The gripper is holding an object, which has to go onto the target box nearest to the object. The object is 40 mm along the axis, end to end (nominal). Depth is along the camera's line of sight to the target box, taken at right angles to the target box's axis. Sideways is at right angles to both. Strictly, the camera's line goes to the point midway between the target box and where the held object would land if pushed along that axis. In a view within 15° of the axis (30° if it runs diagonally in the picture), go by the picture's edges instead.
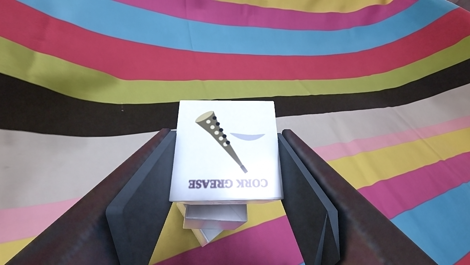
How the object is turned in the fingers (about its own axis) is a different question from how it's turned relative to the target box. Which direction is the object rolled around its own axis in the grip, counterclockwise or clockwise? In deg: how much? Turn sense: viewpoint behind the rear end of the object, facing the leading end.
counterclockwise, 0.3 deg

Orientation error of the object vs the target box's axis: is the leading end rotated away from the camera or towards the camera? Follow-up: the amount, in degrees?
away, 17.2 deg

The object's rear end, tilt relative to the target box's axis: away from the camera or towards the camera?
towards

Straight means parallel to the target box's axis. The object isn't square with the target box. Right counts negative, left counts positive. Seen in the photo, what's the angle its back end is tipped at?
6.0°

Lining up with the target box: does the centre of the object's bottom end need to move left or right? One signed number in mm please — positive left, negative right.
-0.6

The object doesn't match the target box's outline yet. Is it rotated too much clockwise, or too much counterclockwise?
It's rotated too much counterclockwise.

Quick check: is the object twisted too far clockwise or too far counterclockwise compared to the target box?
counterclockwise

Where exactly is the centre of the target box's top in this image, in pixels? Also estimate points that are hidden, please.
(218, 184)

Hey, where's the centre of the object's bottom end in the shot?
(227, 167)

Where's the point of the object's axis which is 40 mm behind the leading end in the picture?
(227, 143)

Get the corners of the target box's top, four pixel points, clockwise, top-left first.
(193, 152), (245, 159), (248, 222), (184, 219)

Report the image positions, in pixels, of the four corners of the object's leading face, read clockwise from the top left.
(194, 135), (258, 135), (263, 203), (189, 205)

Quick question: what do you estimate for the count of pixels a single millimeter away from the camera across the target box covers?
1.4

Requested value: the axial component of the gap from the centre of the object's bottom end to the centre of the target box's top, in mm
27.7 mm

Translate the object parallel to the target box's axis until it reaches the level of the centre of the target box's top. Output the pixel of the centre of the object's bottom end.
(217, 184)

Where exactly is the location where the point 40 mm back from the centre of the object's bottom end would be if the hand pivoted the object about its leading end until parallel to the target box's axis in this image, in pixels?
(249, 125)
